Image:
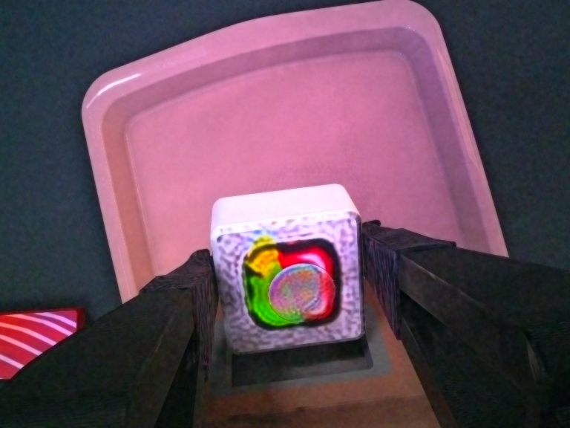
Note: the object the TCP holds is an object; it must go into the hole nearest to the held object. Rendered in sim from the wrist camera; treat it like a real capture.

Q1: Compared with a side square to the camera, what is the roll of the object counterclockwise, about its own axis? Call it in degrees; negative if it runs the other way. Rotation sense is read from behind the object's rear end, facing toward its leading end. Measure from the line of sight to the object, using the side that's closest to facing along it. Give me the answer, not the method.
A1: +3
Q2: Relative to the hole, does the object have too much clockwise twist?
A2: No.
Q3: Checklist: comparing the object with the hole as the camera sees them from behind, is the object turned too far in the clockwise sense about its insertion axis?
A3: No
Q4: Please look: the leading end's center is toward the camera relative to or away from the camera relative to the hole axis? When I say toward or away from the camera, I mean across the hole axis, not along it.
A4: Away
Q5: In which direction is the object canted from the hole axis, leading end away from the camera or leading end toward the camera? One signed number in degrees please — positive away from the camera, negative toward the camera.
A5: -10
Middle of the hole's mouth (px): (296, 346)
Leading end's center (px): (294, 328)
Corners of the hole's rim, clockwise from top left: (226, 325), (358, 309), (375, 369), (225, 387)
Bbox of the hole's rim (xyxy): [225, 309, 375, 387]
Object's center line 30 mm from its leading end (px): (285, 231)
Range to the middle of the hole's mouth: 16.6 cm
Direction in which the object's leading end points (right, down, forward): [0.09, 0.93, 0.36]
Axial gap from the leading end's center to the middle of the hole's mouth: 3.4 mm
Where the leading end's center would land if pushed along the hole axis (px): (295, 337)
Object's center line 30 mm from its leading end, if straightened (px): (284, 241)
